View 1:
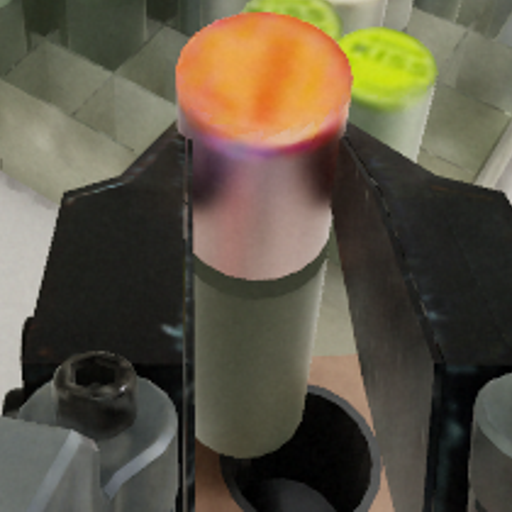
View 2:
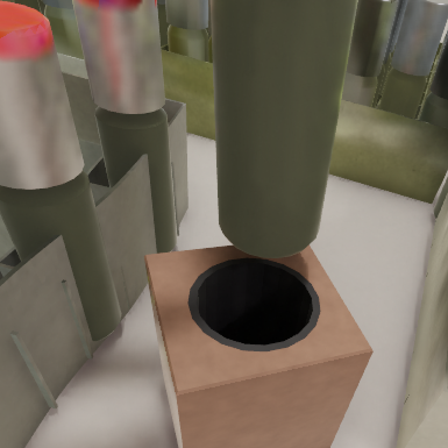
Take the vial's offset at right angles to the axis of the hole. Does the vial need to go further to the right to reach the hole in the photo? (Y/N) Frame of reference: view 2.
N

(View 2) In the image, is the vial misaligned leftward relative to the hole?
No

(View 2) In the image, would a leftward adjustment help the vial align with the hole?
Yes

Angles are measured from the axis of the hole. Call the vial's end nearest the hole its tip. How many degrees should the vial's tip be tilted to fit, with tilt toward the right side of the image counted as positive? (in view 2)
-2.2°

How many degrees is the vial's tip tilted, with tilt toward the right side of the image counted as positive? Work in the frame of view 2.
2.2°

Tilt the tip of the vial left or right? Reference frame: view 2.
Left

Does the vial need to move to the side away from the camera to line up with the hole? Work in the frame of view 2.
No

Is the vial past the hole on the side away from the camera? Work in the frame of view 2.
Yes
